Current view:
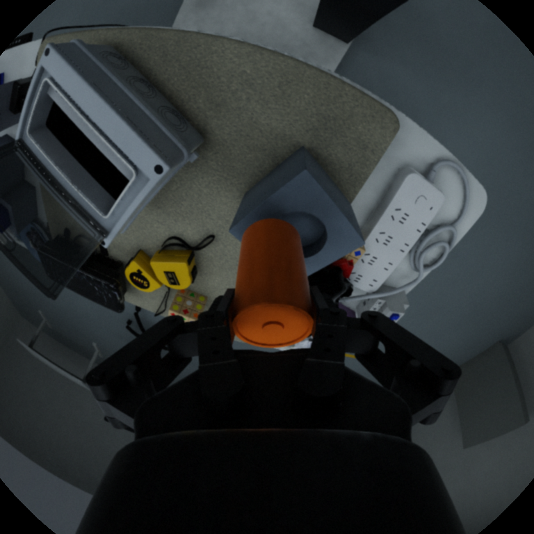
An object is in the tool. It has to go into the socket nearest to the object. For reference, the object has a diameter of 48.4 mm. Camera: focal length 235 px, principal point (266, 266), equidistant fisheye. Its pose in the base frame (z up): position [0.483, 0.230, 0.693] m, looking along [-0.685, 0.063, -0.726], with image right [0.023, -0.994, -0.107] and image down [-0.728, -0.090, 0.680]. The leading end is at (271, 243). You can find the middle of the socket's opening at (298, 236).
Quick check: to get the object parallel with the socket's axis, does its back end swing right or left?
Left
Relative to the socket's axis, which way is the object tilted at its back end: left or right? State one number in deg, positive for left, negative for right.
-6
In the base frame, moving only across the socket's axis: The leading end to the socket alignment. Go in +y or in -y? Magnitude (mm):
23 mm -y
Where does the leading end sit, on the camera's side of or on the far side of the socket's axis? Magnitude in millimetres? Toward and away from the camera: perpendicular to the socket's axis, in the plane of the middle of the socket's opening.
7 mm to the camera's side
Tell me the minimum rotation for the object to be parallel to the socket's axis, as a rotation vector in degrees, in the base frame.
[-6, -1, 0]
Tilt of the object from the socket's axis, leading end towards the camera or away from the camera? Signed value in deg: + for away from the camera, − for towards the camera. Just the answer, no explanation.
0
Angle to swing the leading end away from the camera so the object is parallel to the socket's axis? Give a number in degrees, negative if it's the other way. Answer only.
0
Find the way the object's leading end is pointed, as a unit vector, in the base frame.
[-0.01, 0.11, -0.99]
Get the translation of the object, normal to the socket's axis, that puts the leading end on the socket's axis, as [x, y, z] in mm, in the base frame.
[-6.6, -22.7, 0.0]
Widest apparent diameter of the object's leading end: 59 px
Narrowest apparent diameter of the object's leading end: 47 px
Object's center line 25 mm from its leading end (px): (271, 263)
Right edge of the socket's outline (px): (326, 239)
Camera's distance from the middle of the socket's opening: 21.3 cm
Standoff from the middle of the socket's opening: 22 mm
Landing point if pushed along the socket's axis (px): (273, 228)
